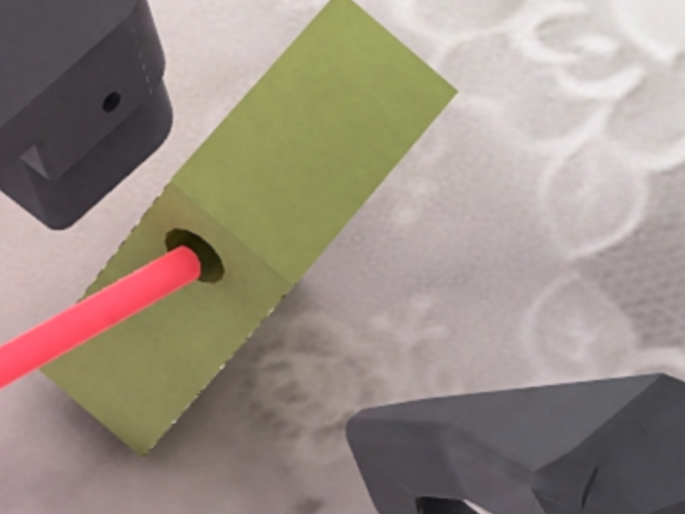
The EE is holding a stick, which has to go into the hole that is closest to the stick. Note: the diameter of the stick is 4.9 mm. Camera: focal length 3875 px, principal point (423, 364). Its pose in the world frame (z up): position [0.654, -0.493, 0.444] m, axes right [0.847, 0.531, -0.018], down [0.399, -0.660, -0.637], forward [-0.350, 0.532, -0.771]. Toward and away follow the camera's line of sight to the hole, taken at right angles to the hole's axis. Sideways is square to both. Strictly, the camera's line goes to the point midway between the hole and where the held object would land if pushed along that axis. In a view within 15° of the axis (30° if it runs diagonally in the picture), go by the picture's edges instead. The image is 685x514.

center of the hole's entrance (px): (194, 256)
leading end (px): (190, 261)
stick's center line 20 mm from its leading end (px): (78, 324)
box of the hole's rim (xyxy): [165, 228, 224, 283]
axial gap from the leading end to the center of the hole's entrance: 1.3 mm
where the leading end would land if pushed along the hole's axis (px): (195, 255)
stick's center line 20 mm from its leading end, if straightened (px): (103, 360)

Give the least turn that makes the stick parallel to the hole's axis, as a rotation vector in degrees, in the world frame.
[11, 0, 12]

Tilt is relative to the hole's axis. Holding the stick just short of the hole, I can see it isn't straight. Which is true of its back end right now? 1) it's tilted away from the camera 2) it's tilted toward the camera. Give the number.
2

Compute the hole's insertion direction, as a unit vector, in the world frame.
[0.00, 1.00, 0.00]

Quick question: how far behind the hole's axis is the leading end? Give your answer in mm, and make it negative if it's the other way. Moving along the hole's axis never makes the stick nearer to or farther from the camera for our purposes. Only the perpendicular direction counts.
-0.4

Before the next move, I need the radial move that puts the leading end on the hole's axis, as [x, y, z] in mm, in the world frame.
[-0.3, 0.0, -0.4]

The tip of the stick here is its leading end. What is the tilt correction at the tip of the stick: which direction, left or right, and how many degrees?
Left, 16°

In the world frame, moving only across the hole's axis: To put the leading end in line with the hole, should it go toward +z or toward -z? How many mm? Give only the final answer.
0.4 mm -z
